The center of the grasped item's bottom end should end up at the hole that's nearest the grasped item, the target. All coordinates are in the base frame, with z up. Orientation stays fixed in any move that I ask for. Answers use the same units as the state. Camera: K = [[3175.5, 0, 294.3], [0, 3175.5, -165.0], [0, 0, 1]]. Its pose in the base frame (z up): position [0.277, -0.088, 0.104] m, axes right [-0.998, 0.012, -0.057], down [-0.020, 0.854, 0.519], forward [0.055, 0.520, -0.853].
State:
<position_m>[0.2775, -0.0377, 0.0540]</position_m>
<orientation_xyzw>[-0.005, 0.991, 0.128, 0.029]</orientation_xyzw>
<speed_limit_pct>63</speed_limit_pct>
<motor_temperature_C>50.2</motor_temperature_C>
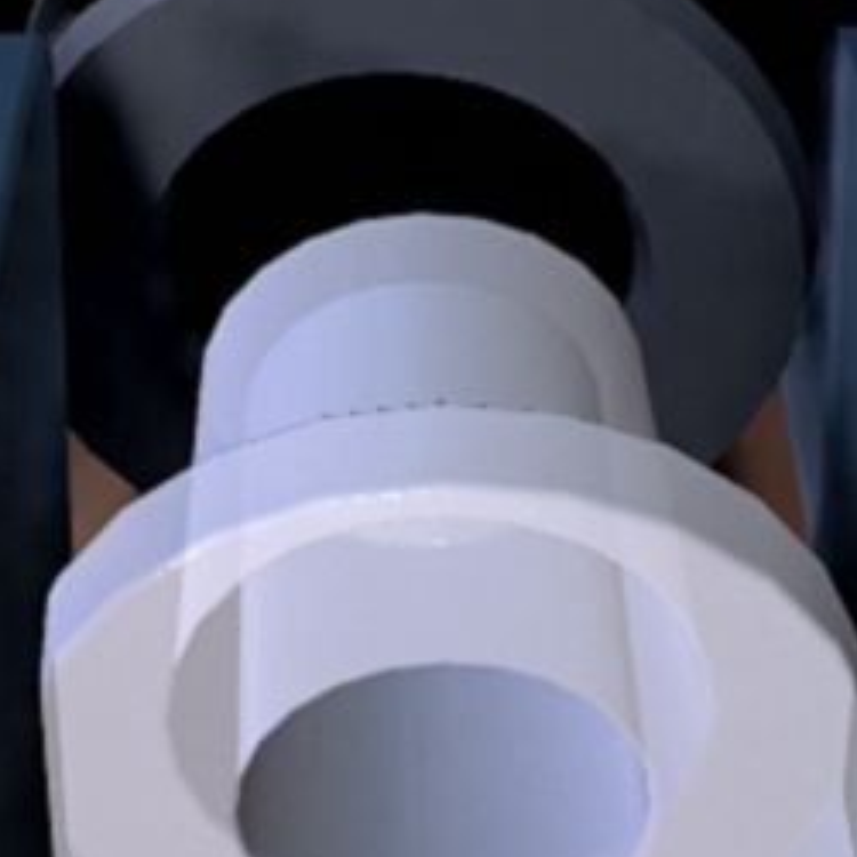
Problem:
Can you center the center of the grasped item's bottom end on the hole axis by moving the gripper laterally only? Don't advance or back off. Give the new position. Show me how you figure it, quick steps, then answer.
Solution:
Now at [0.2775, -0.0377, 0.0540]
Move by [0.0006, -0.0017, 0.0000]
x: 0.2775 + 0.0006 = 0.2781
y: -0.0377 - 0.0017 = -0.0394
z: 0.0540 + 0.0000 = 0.0540
Answer: [0.2781, -0.0394, 0.0540]
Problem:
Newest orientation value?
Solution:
[-0.005, 0.991, 0.128, 0.029]
